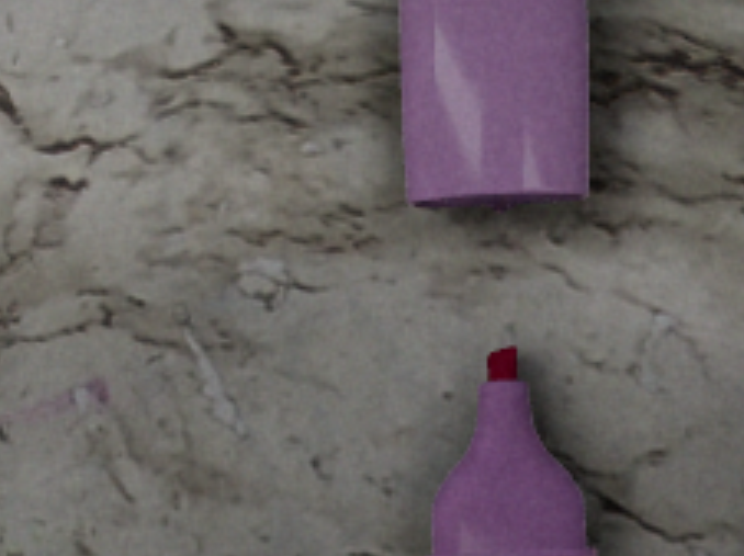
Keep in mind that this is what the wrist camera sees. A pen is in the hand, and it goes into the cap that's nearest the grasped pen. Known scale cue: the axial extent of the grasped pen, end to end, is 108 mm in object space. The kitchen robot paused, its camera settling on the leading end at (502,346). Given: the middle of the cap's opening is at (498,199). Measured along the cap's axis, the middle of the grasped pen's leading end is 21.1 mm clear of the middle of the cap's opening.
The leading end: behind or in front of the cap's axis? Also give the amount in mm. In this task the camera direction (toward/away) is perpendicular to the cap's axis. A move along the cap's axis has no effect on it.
Can't tell exactly from this view: probably between 9.0 mm in front and 10.0 mm behind. I'd look again from closer, or from another side.

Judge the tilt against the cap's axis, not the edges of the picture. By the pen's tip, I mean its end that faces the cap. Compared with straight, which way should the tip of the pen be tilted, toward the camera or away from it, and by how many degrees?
Toward the camera, 16°

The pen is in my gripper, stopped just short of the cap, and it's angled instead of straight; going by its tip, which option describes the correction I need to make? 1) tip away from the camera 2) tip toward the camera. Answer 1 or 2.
2

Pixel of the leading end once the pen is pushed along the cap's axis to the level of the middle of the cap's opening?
(497,204)

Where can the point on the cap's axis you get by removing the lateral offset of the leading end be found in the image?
(503,348)
